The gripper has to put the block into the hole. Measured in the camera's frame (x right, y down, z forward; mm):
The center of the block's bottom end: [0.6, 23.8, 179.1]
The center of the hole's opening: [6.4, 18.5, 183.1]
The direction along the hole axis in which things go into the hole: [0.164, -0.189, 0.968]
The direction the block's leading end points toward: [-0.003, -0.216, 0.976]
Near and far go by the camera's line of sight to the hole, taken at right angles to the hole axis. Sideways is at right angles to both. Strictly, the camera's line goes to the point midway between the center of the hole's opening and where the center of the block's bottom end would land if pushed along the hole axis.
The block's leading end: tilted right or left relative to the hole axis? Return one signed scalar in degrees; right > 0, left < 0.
-9
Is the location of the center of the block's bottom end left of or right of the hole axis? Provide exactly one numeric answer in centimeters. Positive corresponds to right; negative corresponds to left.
-0.27
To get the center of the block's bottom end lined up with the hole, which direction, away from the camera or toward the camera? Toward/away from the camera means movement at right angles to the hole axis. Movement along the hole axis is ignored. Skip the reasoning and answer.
toward
